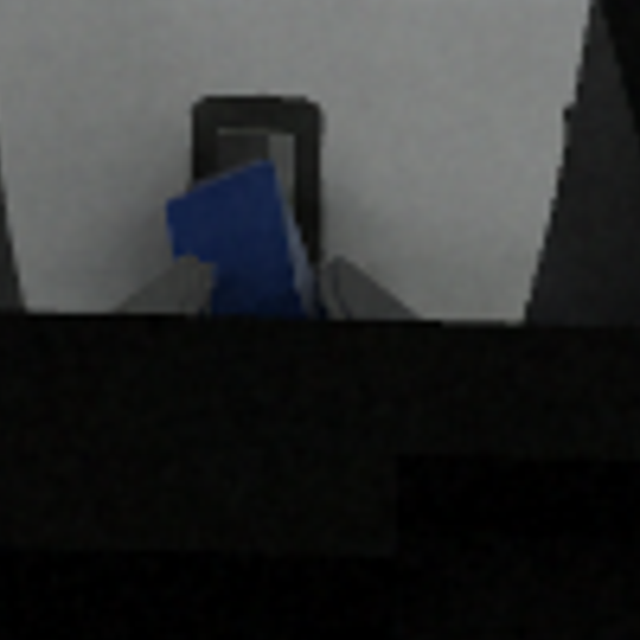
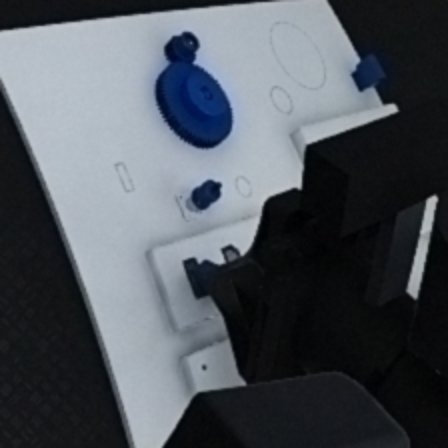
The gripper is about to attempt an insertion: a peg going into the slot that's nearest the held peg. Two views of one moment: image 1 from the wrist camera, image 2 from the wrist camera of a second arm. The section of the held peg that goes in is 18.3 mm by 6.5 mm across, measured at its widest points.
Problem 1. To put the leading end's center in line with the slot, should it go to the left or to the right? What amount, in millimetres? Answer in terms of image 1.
0.0 mm
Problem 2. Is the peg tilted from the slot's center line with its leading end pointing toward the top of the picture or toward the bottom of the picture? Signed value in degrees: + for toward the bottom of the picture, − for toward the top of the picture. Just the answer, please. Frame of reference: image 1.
-14
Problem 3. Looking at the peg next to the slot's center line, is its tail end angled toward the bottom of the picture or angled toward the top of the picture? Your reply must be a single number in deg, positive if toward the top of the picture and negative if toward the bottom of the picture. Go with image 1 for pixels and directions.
-14
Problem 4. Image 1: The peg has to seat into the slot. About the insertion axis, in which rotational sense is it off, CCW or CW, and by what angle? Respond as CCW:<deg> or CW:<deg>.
CCW:23
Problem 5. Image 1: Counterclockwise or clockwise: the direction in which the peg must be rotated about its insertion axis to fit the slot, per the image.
clockwise
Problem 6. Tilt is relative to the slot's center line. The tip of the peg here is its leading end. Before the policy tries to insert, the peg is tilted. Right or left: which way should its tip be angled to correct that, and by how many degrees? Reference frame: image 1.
Left, 13 degrees
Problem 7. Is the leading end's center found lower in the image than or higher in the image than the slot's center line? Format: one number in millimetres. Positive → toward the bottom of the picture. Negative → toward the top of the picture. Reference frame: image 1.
2.2
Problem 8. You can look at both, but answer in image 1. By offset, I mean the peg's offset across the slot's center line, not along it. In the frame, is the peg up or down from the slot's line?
It's down from the line in the frame.
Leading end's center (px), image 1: (264, 276)
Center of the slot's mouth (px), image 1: (255, 247)
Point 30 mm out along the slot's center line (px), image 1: (344, 248)
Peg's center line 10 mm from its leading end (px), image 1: (264, 311)
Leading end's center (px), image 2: (200, 279)
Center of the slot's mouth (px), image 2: (195, 277)
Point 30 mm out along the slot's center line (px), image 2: (225, 260)
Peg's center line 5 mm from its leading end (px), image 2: (204, 279)
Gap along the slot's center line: 3.3 mm
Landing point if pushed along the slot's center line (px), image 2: (197, 281)
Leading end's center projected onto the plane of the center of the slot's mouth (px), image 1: (255, 275)
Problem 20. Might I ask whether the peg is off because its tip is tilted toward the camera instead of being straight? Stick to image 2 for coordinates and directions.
No
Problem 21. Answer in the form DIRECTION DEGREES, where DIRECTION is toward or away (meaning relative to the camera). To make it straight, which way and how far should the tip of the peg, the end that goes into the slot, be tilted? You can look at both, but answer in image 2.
toward 15
